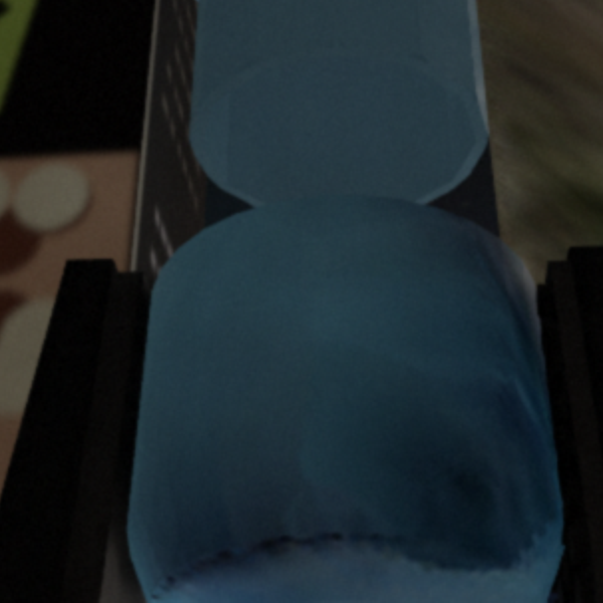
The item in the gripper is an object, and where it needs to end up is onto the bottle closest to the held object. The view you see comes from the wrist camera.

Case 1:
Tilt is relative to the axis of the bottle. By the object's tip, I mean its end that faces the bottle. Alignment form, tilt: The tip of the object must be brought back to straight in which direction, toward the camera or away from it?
The tip must be brought back 6.7° toward the camera.
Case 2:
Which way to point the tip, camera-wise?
Toward the camera.
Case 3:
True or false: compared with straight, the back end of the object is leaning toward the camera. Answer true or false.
true
